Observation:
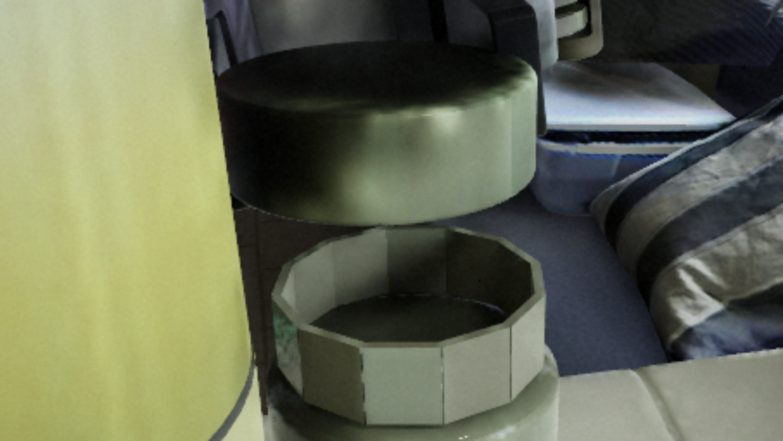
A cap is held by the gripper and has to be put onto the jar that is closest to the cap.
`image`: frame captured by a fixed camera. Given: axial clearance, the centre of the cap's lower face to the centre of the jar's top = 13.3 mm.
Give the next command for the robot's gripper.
Move the cap 3 mm right and 9 mm closer to the camera. Then slide it straight on.
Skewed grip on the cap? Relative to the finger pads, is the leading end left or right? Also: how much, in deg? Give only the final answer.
8° left
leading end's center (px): (380, 170)
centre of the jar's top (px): (408, 278)
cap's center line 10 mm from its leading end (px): (377, 102)
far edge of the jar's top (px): (404, 224)
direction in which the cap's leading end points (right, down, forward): [0.02, 0.93, 0.38]
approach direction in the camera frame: [0.02, 0.92, 0.40]
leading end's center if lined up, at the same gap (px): (404, 191)
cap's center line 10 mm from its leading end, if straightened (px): (377, 102)
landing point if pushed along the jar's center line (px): (384, 253)
